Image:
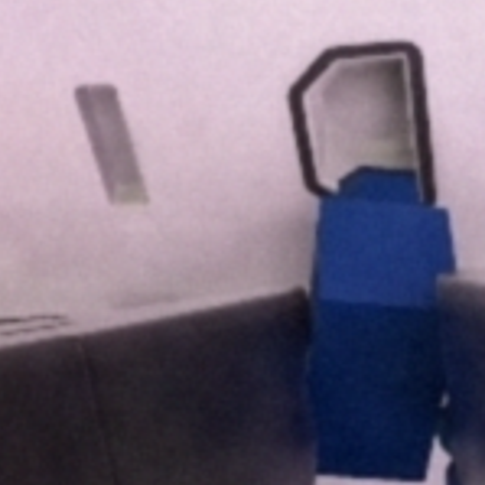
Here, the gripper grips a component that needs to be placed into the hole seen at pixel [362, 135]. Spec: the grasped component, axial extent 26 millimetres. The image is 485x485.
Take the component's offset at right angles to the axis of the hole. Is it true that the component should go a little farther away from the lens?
No
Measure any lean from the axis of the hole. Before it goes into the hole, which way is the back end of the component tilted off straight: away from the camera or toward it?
The back end is tilted 7.9° toward the camera.
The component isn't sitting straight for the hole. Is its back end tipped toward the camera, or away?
Toward
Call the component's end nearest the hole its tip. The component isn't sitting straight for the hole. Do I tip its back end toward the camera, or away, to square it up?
Away
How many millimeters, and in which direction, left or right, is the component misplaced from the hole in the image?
0.8 mm, right
